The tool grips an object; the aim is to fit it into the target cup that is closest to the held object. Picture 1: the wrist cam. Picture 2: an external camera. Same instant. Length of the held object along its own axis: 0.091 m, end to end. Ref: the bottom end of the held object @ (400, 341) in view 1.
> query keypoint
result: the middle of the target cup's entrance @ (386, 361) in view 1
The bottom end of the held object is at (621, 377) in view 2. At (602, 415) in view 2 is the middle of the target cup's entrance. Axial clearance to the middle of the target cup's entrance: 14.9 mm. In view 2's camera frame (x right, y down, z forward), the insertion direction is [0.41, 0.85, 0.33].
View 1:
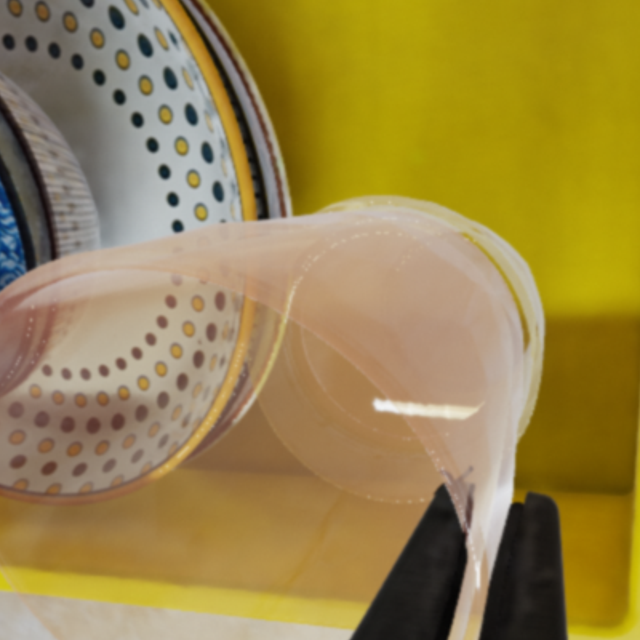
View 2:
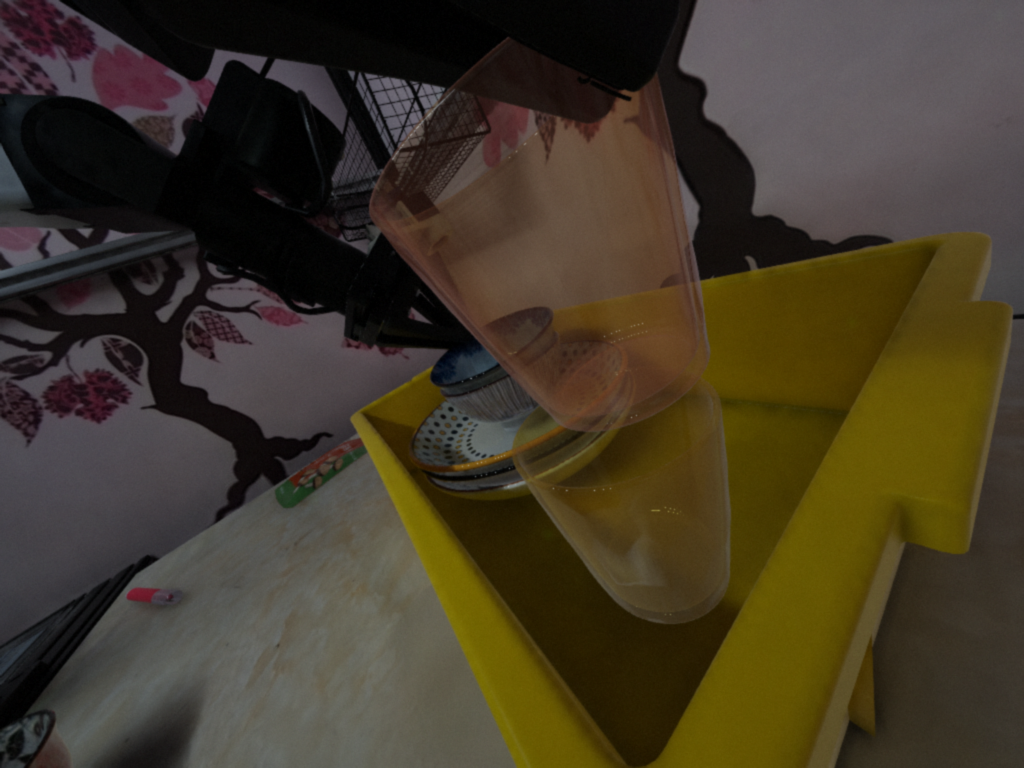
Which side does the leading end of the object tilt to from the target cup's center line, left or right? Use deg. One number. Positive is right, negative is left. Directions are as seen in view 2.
7.8

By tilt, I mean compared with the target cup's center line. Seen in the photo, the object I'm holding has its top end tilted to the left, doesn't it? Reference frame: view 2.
Yes

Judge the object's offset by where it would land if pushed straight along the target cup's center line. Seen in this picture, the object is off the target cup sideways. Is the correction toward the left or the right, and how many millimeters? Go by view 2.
Toward the left, 12.2 mm

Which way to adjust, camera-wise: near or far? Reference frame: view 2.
Far.

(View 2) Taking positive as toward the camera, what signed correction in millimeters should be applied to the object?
-1.3 mm

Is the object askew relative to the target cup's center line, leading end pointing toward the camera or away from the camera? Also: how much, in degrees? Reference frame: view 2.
4.4° away

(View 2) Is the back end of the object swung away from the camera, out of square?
No

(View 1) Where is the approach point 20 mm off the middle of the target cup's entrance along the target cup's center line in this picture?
(360, 378)

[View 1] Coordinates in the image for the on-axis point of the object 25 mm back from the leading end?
(364, 379)

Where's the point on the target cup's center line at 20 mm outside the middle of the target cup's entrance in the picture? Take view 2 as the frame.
(586, 375)

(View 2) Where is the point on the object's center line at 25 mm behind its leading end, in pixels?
(592, 323)

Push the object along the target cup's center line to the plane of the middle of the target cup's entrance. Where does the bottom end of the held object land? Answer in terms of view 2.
(632, 408)

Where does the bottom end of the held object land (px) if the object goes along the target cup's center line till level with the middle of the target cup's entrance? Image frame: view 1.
(417, 331)
